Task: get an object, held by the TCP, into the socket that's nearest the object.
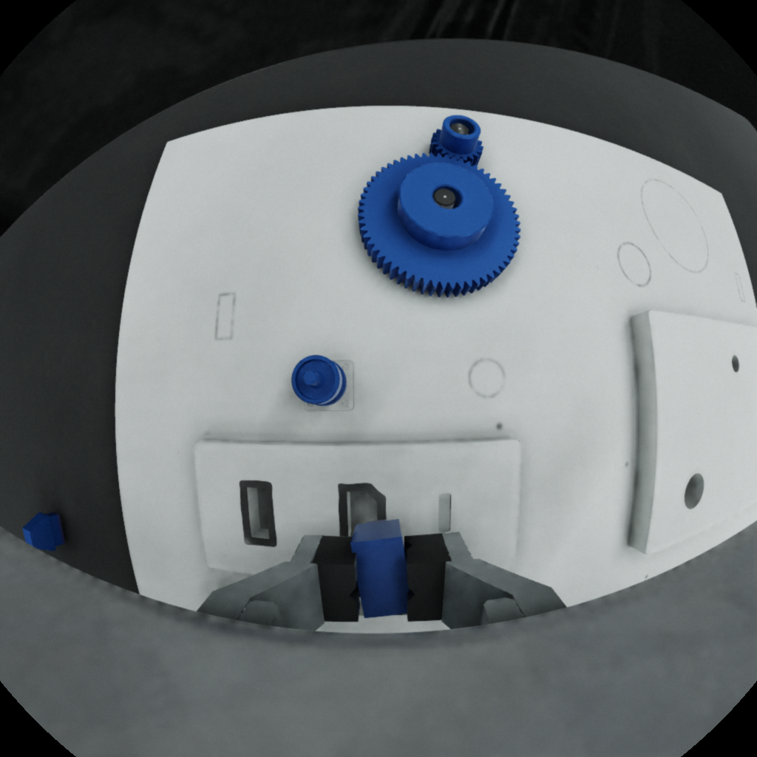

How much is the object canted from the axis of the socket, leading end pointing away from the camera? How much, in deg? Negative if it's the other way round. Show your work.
Leading end at [382, 545]
20 mm back along its center line: [382, 569]
If it were straight, that would be at [383, 574]
The difference has a component of 5.5 px closer to the camera
At about 3.28 px/mm, that's 5.5 / 3.28 = 1.7 mm
Its back end leans asin(1.7 / 20) = 5° that way, so its leading end points farther from the camera
Final answer: 5
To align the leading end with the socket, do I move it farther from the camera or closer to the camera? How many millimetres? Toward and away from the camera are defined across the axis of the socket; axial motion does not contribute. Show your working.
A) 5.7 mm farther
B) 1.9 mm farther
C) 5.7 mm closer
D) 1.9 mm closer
Leading end at [382, 545], socket at [362, 517]
Gap along the axis ≈ 8.8 mm
Pushed straight in, it lands at [382, 534]
Its miss has a component of 15.5 px farther from the camera
Scale that way ≈ 2.71 px/mm
Offset = 15.5 / 2.71 = 5.7 mm
Final answer: C
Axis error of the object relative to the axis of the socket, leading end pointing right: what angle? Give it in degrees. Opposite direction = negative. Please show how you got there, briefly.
Leading end at [382, 545]
20 mm back along its center line: [382, 569]
If it were straight, that would be at [383, 574]
The difference has a component of 1.0 px left
At about 3.92 px/mm, that's 1.0 / 3.92 = 0.3 mm
Its back end leans asin(0.3 / 20) = 1° that way, so its leading end points right
Final answer: 1
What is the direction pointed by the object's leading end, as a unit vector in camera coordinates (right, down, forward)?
[0.02, 0.17, 0.99]
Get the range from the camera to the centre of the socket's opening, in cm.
11.4 cm
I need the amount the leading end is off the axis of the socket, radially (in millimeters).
9.2 mm
